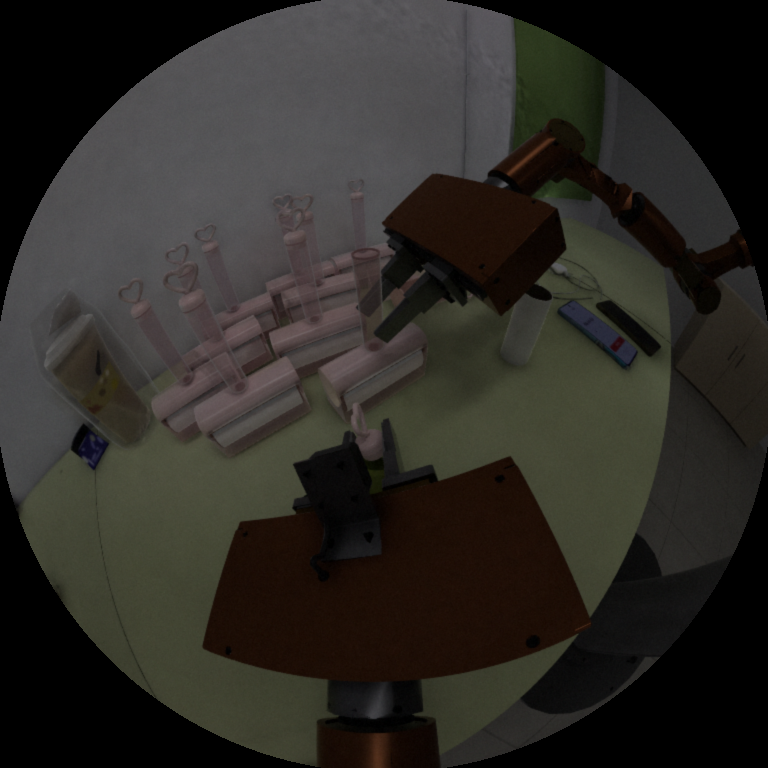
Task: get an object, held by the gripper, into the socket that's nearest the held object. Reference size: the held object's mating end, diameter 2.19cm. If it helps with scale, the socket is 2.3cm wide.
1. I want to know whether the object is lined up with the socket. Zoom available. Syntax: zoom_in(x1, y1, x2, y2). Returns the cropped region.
zoom_in(330, 360, 440, 470)
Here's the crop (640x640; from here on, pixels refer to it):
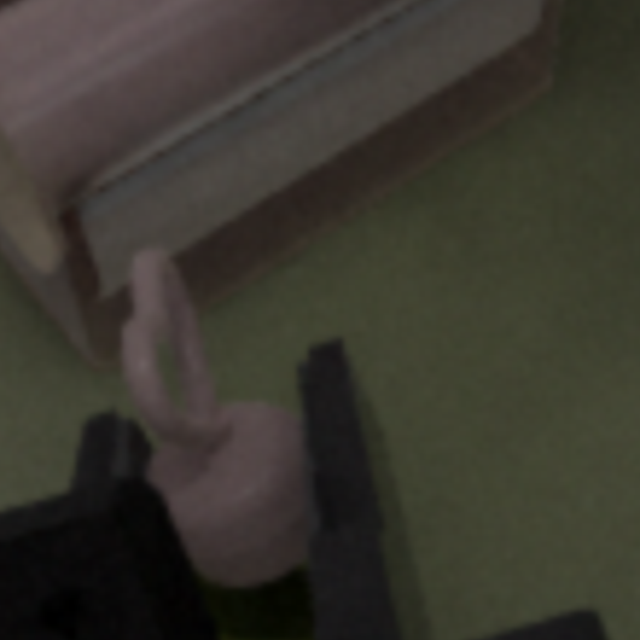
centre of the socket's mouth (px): x=267, y=601
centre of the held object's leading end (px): x=261, y=534
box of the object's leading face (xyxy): [193, 484, 329, 587]
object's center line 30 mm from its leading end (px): x=168, y=355
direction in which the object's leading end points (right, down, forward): [0.35, 0.83, 0.43]
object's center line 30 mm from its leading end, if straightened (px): x=264, y=309
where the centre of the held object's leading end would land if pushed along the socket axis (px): x=260, y=612

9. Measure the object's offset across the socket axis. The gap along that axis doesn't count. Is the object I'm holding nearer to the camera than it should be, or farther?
It's nearer than it should be.

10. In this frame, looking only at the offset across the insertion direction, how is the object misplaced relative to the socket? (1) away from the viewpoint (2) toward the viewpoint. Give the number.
2

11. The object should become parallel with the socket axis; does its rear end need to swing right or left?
right

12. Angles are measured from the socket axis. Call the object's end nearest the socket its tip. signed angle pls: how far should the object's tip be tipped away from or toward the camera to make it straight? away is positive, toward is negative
-17°
